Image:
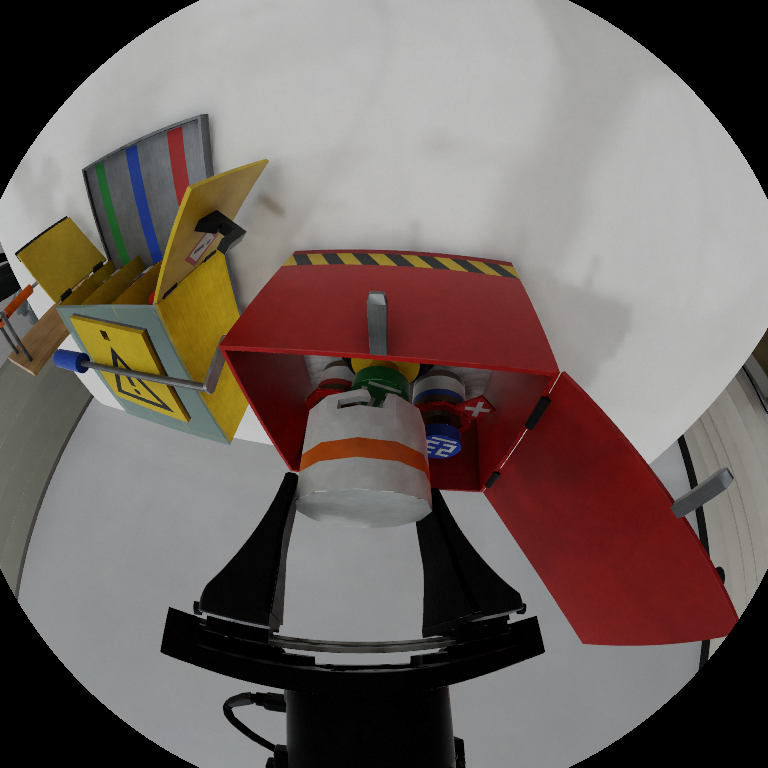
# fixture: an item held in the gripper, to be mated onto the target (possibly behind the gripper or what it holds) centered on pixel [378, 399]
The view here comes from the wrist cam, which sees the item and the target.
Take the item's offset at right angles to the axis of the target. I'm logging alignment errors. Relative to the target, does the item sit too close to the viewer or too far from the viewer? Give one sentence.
It sits too far from the viewer.
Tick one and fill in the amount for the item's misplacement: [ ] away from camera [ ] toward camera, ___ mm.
Away from camera, 8 mm
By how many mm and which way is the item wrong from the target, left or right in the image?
4 mm left
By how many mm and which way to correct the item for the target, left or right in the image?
4 mm right
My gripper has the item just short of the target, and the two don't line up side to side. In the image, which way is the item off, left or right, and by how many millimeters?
Left, 4 mm
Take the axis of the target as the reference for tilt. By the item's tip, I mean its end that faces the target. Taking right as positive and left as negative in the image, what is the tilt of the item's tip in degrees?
-7.7°
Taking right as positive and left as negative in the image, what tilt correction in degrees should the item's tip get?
7.7°
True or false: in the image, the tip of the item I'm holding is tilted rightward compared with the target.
False
